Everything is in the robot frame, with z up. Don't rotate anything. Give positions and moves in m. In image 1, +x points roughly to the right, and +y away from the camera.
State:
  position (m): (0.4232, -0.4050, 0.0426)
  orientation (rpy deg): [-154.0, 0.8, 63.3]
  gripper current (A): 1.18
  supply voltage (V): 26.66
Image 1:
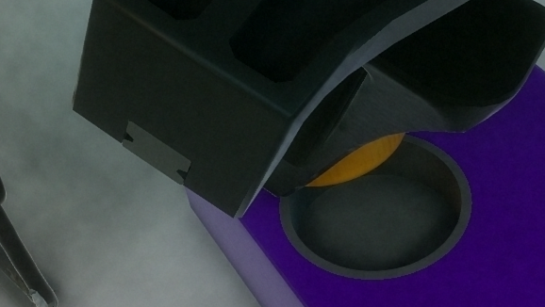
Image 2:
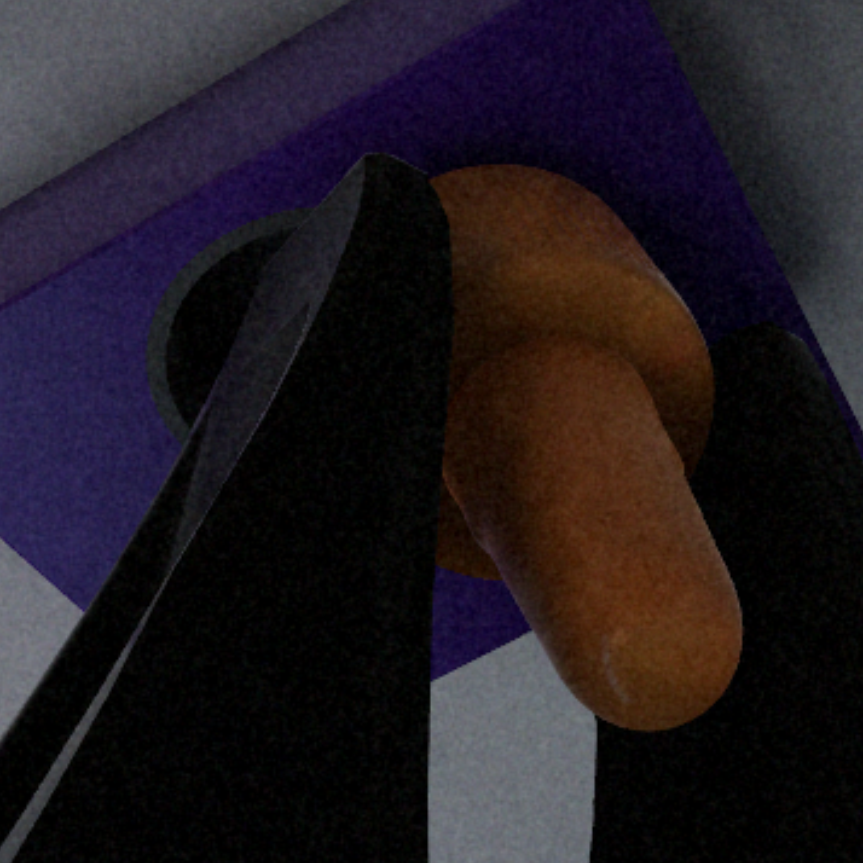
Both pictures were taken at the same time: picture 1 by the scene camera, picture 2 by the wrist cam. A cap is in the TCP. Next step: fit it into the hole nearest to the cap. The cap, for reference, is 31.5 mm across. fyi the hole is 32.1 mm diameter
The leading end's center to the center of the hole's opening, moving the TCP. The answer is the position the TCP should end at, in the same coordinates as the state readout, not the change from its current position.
(0.4312, -0.4198, 0.0382)
